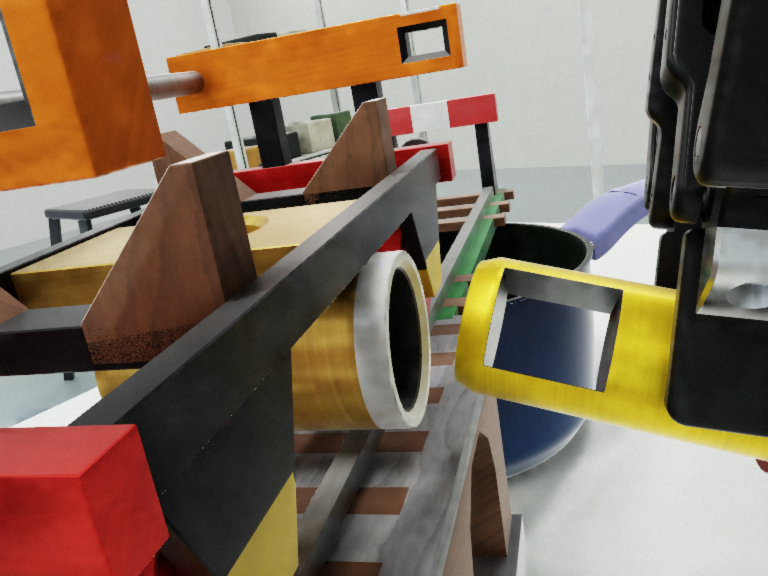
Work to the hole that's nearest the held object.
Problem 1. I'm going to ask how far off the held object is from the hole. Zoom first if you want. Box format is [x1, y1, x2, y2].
[308, 40, 768, 500]
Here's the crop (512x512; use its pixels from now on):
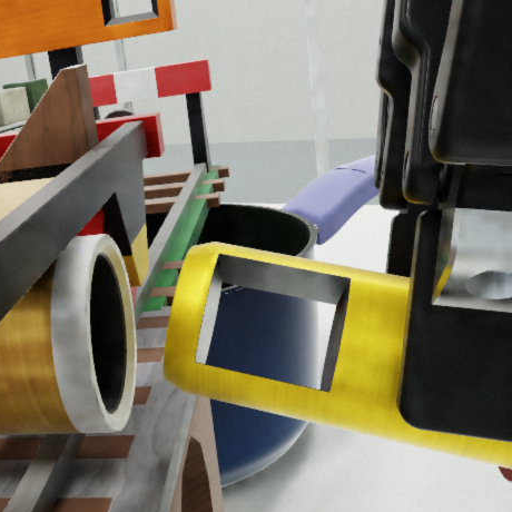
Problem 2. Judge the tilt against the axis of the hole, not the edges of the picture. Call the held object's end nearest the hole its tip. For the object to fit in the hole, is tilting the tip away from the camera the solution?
Yes
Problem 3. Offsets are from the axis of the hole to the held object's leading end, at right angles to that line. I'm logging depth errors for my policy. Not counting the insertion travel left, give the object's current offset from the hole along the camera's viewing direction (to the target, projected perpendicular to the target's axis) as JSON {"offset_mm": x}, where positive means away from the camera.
{"offset_mm": 5.0}
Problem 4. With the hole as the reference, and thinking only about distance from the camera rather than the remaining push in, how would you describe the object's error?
Further from the camera than the target
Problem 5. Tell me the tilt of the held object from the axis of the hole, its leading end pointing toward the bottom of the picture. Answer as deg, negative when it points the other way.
-15
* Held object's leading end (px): (179, 312)
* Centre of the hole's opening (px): (112, 331)
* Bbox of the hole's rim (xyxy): [90, 247, 131, 415]
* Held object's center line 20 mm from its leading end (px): (275, 332)
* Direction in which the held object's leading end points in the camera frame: [-0.95, -0.19, 0.24]
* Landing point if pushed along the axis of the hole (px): (117, 315)
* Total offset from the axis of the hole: 5.9 mm
